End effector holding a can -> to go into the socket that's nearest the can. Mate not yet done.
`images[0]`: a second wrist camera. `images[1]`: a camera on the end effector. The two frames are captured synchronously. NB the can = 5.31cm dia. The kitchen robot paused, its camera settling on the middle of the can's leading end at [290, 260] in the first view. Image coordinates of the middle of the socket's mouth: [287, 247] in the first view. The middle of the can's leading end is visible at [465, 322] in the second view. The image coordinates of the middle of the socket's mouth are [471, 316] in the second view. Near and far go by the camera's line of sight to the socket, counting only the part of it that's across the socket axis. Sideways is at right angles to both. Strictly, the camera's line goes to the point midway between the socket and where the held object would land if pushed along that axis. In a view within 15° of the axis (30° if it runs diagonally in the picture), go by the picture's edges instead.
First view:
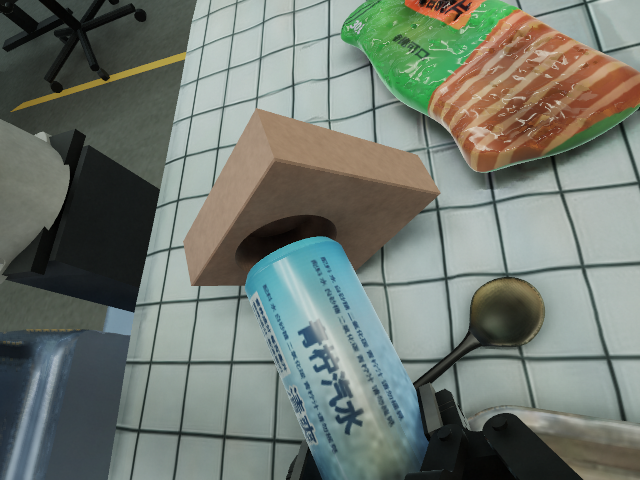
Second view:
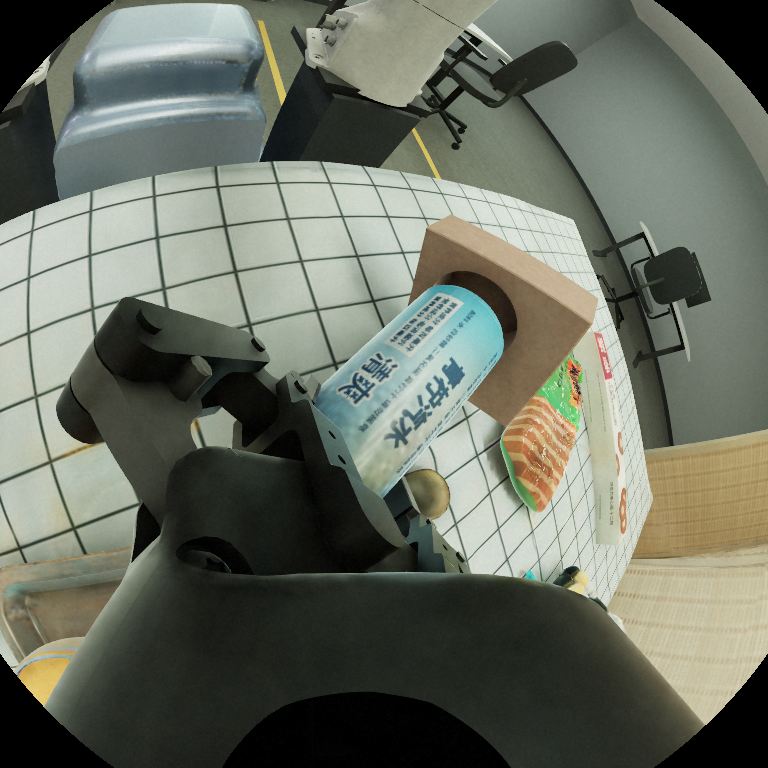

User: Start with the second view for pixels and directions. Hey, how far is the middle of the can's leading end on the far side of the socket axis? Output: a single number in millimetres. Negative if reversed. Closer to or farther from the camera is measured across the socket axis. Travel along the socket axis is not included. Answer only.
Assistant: -1

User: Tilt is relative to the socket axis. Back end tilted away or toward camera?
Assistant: away

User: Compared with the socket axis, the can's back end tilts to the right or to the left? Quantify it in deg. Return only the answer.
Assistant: left, 1 degree

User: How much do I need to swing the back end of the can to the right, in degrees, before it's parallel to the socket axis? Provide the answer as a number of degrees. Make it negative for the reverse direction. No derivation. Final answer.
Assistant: +1
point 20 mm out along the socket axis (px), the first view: [298, 280]
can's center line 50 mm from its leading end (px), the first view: [332, 352]
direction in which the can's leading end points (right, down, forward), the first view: [-0.42, -0.85, 0.32]
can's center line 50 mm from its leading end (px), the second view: [406, 384]
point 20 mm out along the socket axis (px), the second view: [455, 334]
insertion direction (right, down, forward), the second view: [0.60, -0.61, 0.52]
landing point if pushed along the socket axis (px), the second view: [471, 315]
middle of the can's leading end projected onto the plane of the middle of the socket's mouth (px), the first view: [286, 247]

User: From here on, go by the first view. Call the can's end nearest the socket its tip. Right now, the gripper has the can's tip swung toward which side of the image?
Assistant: Left
